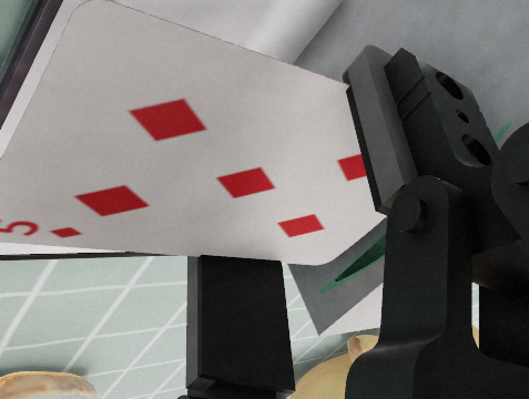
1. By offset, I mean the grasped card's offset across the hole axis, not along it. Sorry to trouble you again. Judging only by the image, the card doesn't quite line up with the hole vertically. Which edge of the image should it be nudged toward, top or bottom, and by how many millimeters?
Bottom, 4.4 mm
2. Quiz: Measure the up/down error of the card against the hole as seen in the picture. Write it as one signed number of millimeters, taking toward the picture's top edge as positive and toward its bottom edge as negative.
+4.4 mm
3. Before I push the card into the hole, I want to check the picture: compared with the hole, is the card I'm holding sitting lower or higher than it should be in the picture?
higher
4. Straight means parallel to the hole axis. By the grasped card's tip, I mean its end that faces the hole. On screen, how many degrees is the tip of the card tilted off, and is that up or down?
5°, down
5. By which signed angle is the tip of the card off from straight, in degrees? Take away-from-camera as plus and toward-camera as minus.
-4°
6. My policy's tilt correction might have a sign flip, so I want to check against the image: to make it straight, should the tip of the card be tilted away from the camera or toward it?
The tip should be tilted away from the camera.
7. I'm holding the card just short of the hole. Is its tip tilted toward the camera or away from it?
Toward the camera.
